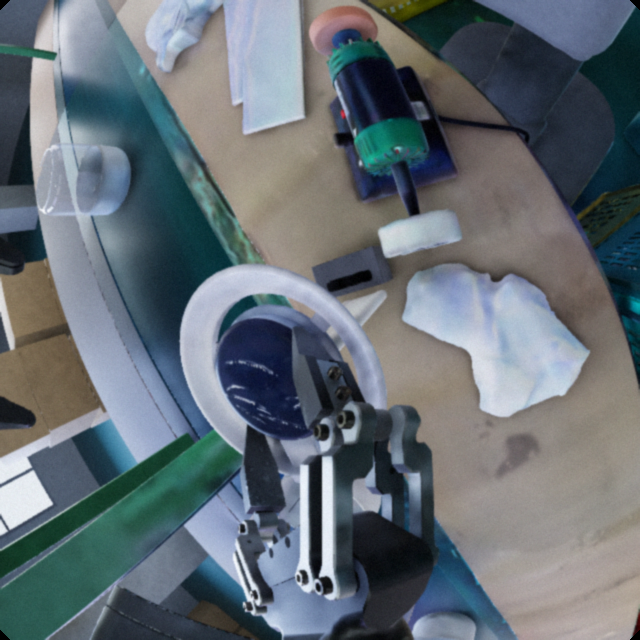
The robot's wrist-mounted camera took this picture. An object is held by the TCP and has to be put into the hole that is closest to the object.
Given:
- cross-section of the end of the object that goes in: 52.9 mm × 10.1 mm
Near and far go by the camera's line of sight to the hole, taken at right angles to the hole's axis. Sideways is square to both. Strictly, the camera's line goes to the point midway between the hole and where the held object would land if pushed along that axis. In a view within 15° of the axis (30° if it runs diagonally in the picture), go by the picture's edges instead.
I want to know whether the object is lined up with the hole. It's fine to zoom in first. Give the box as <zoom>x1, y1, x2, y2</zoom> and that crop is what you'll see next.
<zoom>290, 220, 430, 360</zoom>
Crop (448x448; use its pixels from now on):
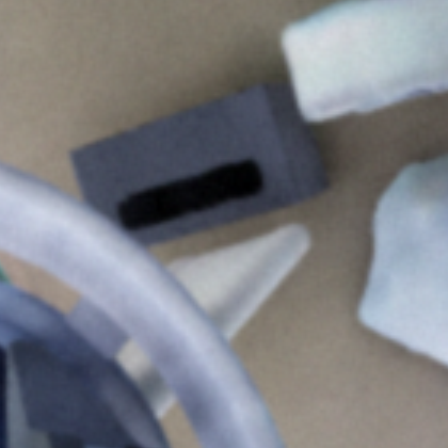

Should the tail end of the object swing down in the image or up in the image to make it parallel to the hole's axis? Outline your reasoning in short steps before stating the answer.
Leading end at (238, 256)
50 mm back along its center line: (194, 295)
If it were straight, that would be at (191, 283)
The difference has a component of 12.3 px down in the image
At about 3.35 px/mm, that's 12.3 / 3.35 = 3.7 mm
Its tail end leans asin(3.7 / 50) = 4° that way, so its leading end points up in the image
=> Up

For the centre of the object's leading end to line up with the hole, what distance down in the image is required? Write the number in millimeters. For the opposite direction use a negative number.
-26.2

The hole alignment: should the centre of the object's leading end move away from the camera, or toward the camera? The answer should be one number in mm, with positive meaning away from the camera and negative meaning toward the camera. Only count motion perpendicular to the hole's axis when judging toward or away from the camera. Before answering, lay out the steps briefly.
Leading end at (238, 256), hole at (188, 195)
Gap along the axis ≈ 1.3 mm
Pushed straight in, it lands at (239, 255)
Its miss has a component of 22.5 px toward the camera
Scale that way ≈ 2.71 px/mm
Offset = 22.5 / 2.71 = 8.3 mm
=> 8.3

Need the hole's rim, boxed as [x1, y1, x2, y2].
[113, 155, 266, 234]

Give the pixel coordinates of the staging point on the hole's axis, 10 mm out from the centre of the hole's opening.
(178, 198)

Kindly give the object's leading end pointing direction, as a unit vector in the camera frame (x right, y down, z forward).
[0.39, -0.29, 0.87]
